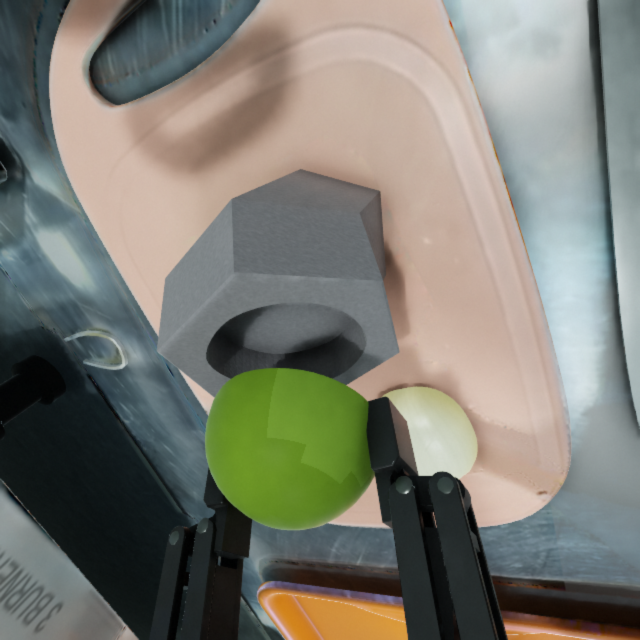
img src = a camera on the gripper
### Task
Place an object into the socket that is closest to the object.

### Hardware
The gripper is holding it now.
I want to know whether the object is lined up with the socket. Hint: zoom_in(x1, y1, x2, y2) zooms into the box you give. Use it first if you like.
zoom_in(80, 250, 460, 630)
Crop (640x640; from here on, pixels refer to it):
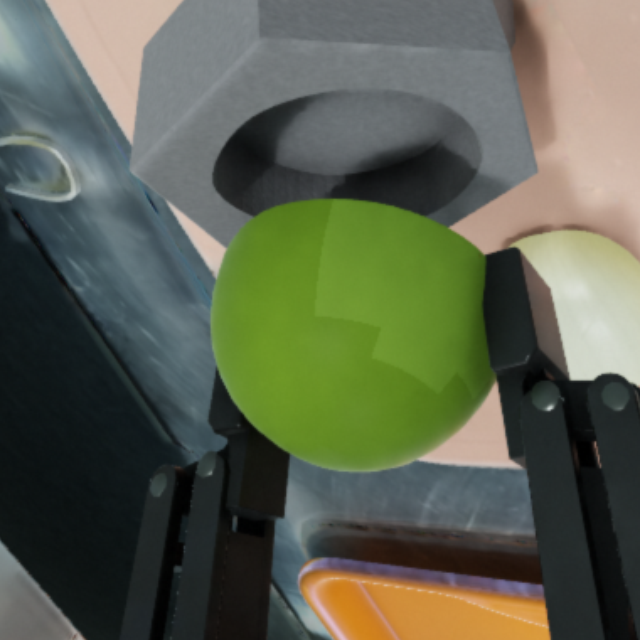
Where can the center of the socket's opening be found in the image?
(352, 173)
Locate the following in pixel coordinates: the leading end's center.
(366, 299)
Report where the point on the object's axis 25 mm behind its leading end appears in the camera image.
(340, 429)
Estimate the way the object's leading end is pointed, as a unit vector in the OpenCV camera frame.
[0.12, -0.62, 0.77]
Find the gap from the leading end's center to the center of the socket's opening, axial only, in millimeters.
27.0 mm
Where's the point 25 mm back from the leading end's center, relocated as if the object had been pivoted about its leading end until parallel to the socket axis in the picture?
(384, 441)
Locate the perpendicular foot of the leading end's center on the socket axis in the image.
(367, 294)
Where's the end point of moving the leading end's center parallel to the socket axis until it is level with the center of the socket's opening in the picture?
(351, 179)
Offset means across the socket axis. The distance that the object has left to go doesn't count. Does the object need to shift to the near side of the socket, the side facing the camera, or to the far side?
near
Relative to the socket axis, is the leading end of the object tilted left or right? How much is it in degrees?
Right, 16 deg
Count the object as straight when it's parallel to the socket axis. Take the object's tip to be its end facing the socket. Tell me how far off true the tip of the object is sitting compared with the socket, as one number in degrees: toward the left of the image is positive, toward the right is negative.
-16°
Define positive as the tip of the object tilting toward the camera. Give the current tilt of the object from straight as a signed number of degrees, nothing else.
-14
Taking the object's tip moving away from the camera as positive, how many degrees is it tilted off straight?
14°
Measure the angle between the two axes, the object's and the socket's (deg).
21 deg
